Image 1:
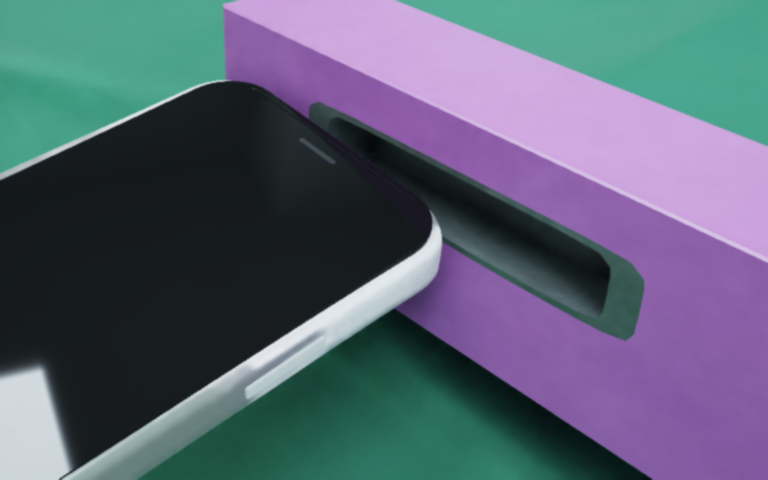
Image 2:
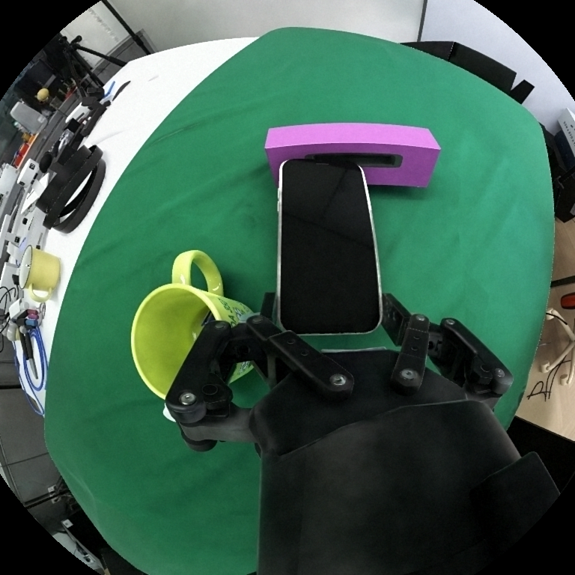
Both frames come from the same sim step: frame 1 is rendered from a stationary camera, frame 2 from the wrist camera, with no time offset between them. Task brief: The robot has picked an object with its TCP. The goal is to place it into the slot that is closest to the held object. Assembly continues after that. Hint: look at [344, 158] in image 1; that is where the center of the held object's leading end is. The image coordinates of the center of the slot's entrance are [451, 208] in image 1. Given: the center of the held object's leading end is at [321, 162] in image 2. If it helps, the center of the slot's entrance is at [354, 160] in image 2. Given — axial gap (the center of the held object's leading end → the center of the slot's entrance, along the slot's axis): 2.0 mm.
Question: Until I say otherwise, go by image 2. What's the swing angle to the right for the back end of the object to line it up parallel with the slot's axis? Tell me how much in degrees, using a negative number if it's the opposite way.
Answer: -0.1

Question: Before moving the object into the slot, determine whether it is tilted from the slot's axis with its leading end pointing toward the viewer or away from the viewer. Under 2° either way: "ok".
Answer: toward

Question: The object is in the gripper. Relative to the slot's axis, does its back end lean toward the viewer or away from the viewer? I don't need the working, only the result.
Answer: away

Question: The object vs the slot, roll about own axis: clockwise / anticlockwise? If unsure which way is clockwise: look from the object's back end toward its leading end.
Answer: clockwise
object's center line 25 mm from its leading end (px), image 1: [251, 208]
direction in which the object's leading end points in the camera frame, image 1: [0.73, -0.45, 0.52]
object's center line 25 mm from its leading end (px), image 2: [323, 183]
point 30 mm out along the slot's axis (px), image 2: [359, 181]
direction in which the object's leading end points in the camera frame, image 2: [0.01, -0.97, 0.23]
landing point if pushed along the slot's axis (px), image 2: [321, 161]
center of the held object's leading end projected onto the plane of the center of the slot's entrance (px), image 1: [350, 156]

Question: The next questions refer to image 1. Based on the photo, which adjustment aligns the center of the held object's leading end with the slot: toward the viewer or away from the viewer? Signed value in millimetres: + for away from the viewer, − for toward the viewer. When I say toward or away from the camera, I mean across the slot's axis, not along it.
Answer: -25

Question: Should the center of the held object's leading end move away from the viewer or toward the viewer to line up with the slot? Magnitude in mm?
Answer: toward, 25 mm
